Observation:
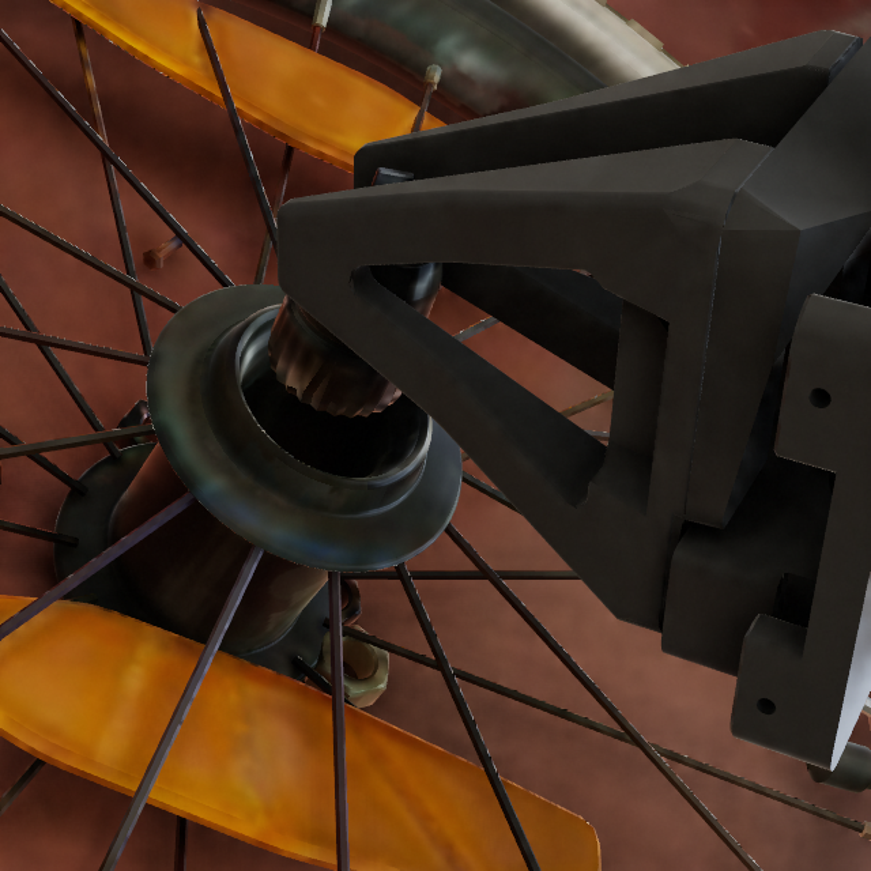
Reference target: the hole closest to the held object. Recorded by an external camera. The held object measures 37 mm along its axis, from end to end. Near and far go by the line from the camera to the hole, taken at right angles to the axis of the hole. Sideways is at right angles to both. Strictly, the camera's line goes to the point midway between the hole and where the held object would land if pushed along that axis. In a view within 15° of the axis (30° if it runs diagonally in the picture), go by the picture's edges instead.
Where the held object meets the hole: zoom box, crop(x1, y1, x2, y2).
crop(200, 130, 630, 560)
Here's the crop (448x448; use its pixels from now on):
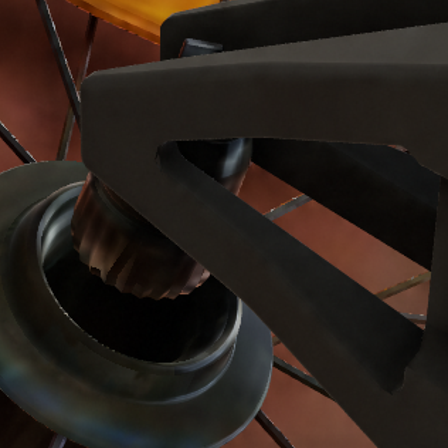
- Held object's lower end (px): x=138, y=252
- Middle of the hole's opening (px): x=138, y=272
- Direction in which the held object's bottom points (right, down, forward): [-0.32, 0.69, 0.65]
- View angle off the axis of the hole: 45°
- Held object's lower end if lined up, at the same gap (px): x=154, y=250
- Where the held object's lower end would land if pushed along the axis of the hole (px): x=122, y=274
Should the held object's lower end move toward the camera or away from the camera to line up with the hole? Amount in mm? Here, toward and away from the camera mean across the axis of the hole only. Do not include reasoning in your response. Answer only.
Away, 3 mm
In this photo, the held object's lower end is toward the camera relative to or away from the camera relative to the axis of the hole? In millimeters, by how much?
Toward, 3 mm
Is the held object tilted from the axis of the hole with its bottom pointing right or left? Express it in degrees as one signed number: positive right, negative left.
11
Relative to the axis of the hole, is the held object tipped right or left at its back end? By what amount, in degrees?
Left, 11°
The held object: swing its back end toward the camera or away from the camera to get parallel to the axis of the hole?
Toward
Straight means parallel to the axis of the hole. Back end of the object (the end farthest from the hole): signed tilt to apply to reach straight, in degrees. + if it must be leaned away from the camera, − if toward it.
-4°
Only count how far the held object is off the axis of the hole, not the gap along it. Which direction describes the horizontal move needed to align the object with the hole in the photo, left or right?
Right
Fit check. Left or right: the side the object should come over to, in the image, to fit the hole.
Right
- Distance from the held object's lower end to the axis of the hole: 3 mm
